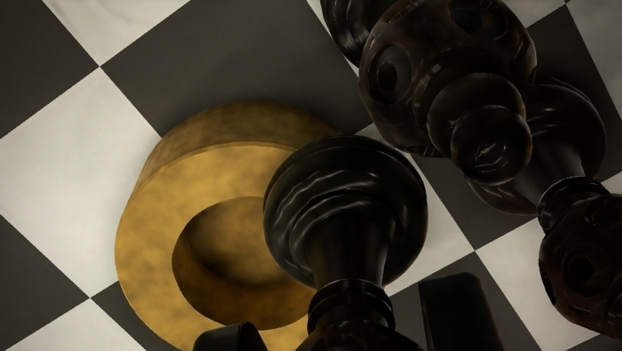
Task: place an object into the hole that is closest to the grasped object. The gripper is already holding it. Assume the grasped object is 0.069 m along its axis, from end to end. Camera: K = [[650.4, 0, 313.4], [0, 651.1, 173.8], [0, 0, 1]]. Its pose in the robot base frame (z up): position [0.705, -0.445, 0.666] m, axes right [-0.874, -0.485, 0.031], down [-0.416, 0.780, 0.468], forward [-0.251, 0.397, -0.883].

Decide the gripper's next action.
Swing the object's back end 4° toward the camera, pivoting on its leading end. Move the object 17 mm left and 15 mm away from the camera. Then guide it straight in.
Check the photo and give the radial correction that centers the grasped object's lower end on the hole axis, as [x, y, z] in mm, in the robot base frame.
[7.6, 21.0, 0.0]
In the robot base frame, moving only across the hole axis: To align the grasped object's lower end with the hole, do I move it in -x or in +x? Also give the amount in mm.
+x, 8 mm
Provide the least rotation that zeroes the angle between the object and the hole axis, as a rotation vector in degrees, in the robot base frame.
[5, 1, 0]
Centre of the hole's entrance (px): (253, 267)
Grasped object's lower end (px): (345, 204)
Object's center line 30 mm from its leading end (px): (354, 330)
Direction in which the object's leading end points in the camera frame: [0.00, -0.53, 0.85]
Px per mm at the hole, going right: 5.3
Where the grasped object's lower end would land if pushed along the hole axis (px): (344, 198)
